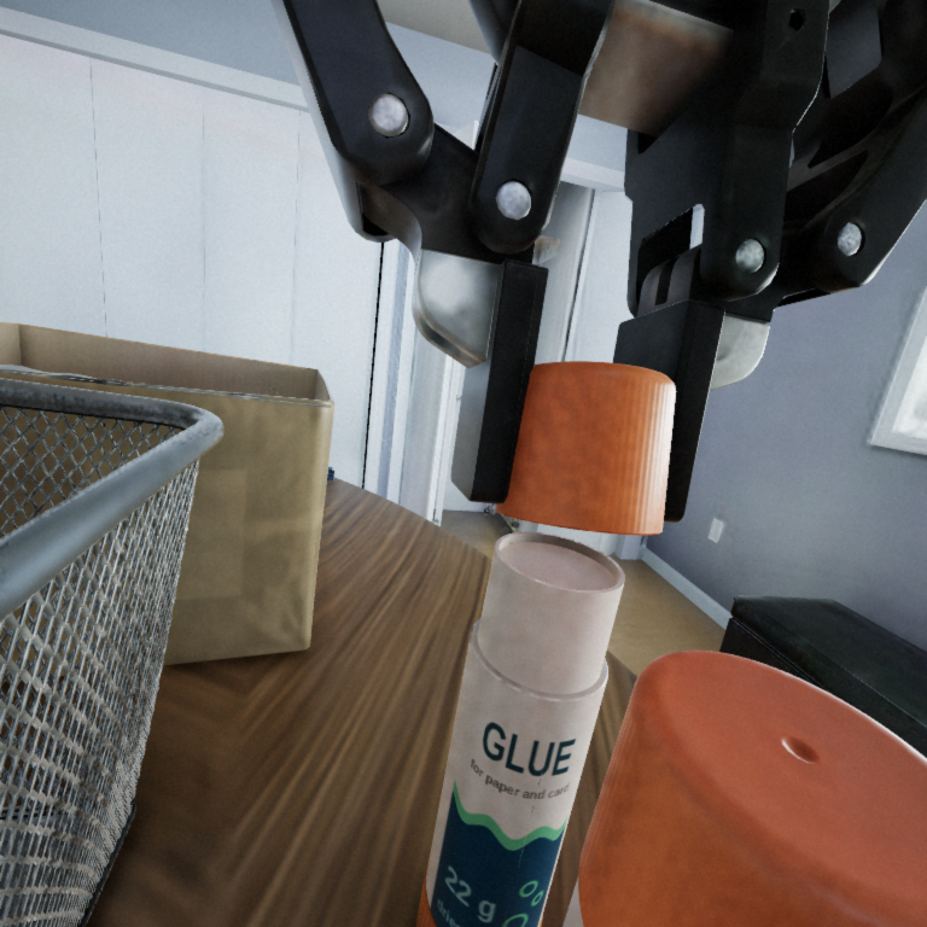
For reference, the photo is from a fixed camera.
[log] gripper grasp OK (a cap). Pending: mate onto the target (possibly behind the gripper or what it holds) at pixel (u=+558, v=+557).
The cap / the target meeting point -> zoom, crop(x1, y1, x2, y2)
crop(340, 320, 720, 700)
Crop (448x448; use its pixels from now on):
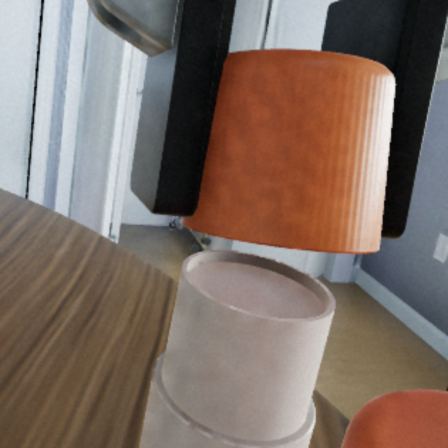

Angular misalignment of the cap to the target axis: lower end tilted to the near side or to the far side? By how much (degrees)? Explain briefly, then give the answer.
If it were straight, the cap would be seen about 72° from end-on
It's seen about 84° from end-on
Its top leans 84 - 72 = 12° to the far side, so its lower end points to the near side
Answer: Near side, 12 degrees

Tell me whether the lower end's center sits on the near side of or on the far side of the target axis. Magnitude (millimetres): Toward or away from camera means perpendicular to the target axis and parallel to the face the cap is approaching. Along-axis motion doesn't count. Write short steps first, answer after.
Lower end at (275, 235), target at (257, 280)
Gap along the axis ≈ 9.0 mm
Pushed straight on, it lands at (263, 290)
Its miss has a component of 8.0 px to the near side
Scale that way ≈ 2.63 px/mm
Offset = 8.0 / 2.63 = 3.0 mm
Answer: Near side, 3.0 mm
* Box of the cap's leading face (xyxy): [182, 221, 379, 254]
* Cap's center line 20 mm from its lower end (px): (290, 100)
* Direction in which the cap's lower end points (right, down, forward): [-0.11, 0.99, 0.00]
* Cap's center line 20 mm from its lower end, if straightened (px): (307, 100)
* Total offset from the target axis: 3.3 mm
